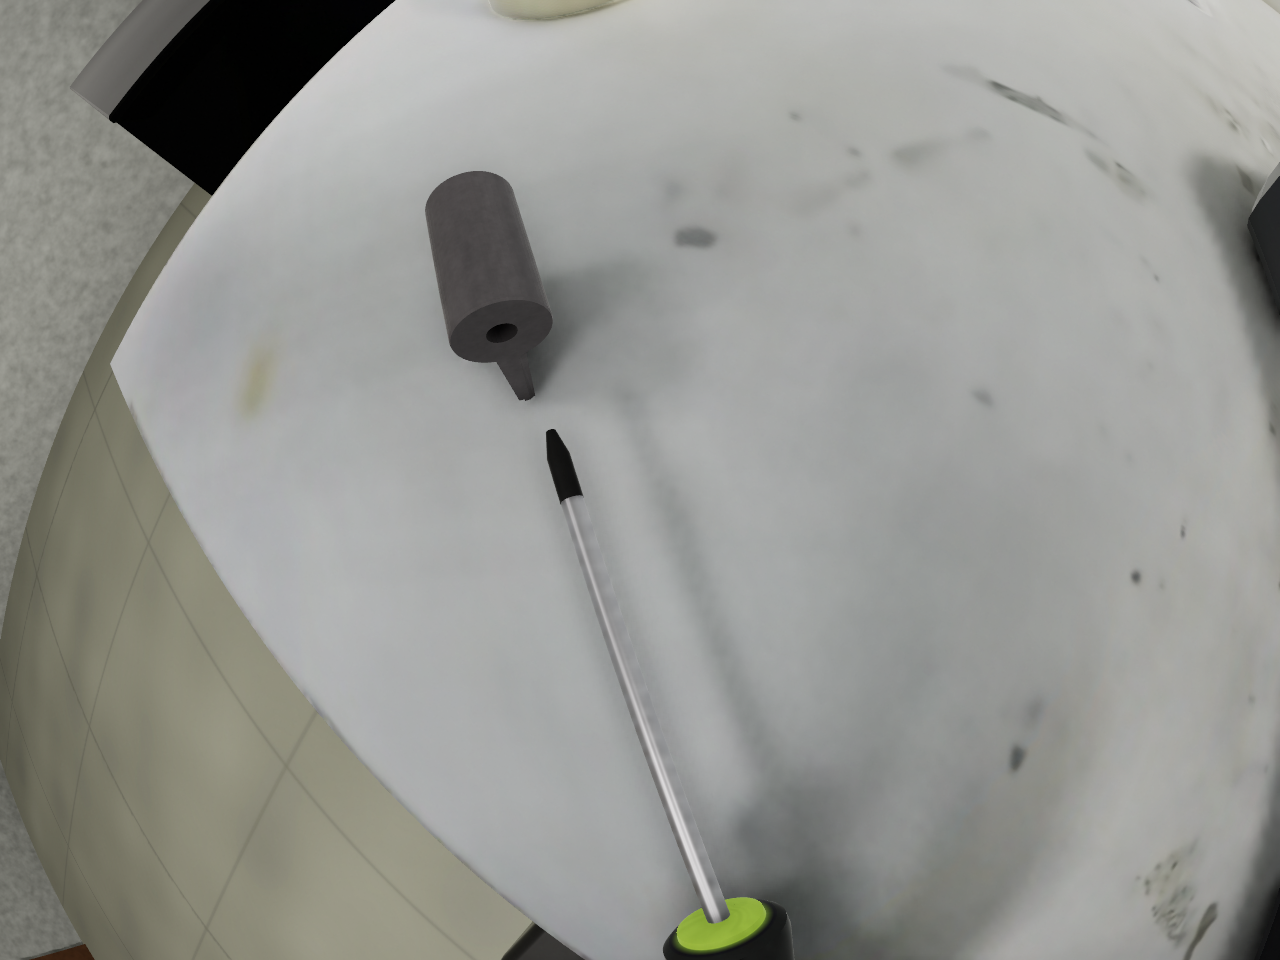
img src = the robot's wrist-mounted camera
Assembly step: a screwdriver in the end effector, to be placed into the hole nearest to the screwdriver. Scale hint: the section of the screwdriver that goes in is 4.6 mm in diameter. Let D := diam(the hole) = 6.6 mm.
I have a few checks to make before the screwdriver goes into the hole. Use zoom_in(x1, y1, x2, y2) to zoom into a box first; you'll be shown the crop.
zoom_in(370, 250, 680, 560)
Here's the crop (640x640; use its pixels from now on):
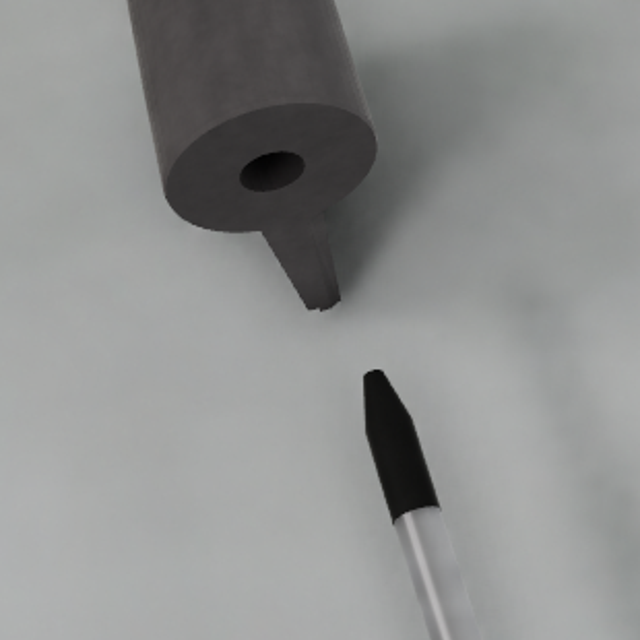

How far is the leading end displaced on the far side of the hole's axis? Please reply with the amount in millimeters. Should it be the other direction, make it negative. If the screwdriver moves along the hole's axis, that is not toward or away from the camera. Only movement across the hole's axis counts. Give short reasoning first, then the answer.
Leading end at (371, 369), hole at (272, 172)
Gap along the axis ≈ 21.4 mm
Pushed straight in, it lands at (317, 184)
Its miss has a component of 24.7 px to the far side
Scale that way ≈ 5.42 px/mm
Offset = 24.7 / 5.42 = 4.6 mm
So: 4.6

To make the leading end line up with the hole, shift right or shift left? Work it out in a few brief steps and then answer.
Leading end at (371, 369), hole at (272, 172)
Gap along the axis ≈ 21.4 mm
Pushed straight in, it lands at (317, 184)
Its miss has a component of 40.1 px right
Scale that way ≈ 10.07 px/mm
Offset = 40.1 / 10.07 = 4.0 mm
So: Left
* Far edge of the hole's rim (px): (277, 189)
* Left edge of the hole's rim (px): (239, 181)
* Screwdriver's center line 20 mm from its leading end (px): (433, 568)
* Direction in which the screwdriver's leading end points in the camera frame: [-0.32, -0.90, 0.28]
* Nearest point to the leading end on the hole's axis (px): (324, 363)
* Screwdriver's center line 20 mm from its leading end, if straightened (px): (433, 569)
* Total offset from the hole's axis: 6.1 mm
